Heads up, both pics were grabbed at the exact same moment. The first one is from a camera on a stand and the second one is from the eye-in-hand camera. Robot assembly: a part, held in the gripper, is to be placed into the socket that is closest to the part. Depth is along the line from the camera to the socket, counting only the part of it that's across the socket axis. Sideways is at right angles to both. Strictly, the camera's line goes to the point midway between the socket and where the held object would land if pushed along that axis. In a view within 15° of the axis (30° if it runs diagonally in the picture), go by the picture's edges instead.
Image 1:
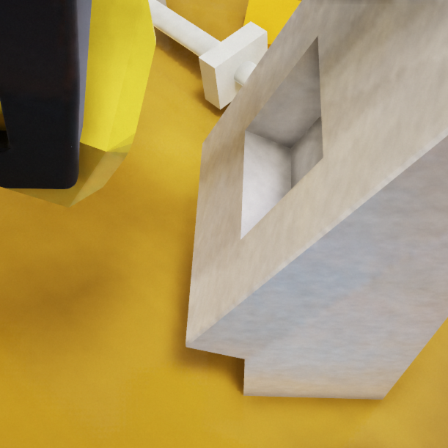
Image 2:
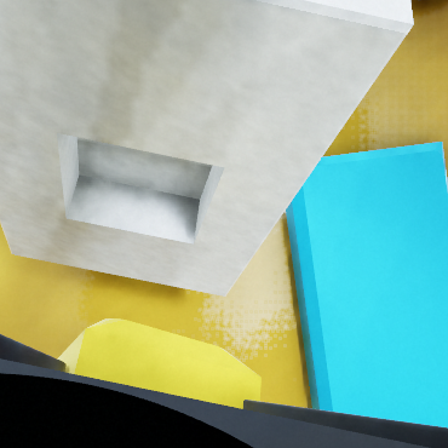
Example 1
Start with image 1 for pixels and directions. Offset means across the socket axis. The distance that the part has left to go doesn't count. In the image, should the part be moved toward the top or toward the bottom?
Top
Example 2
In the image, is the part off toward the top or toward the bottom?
Bottom
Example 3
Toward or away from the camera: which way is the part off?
Toward the camera
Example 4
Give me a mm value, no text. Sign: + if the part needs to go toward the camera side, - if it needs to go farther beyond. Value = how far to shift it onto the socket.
-7
